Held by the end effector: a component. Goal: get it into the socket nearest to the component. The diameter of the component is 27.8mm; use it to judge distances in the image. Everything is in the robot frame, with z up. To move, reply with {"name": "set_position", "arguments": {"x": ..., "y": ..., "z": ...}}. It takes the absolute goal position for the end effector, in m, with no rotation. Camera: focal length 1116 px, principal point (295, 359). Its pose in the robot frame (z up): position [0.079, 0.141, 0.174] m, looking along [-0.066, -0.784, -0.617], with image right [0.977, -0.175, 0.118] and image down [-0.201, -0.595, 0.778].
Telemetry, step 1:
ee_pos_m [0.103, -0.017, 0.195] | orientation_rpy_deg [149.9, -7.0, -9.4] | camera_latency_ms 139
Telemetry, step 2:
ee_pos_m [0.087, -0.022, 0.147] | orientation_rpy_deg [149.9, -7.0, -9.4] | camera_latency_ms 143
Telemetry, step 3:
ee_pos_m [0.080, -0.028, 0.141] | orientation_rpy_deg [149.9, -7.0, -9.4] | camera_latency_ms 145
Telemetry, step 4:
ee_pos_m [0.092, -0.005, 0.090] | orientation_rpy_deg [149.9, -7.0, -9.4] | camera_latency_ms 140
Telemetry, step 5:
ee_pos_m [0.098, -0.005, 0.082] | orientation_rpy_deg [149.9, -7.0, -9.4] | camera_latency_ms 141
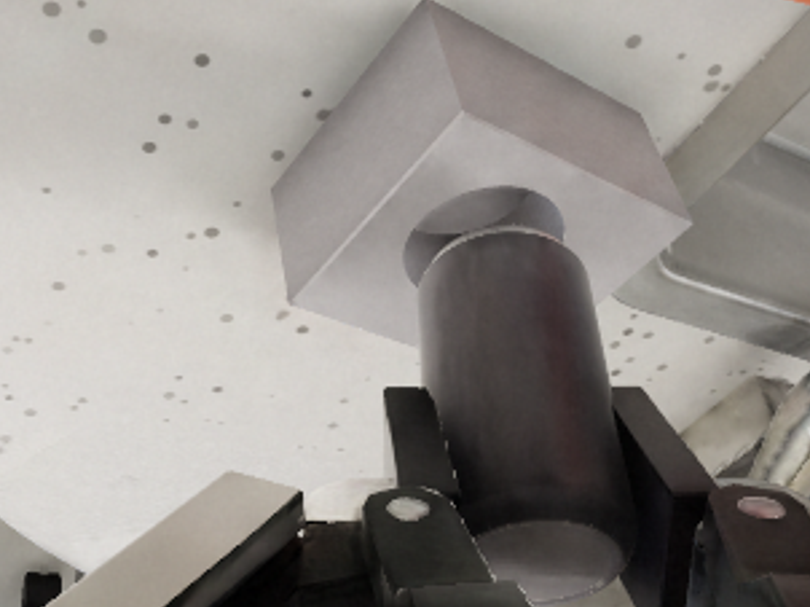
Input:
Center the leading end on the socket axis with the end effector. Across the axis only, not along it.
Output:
{"name": "set_position", "arguments": {"x": 0.099, "y": -0.020, "z": 0.082}}
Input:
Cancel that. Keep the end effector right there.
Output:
{"name": "set_position", "arguments": {"x": 0.098, "y": -0.005, "z": 0.082}}
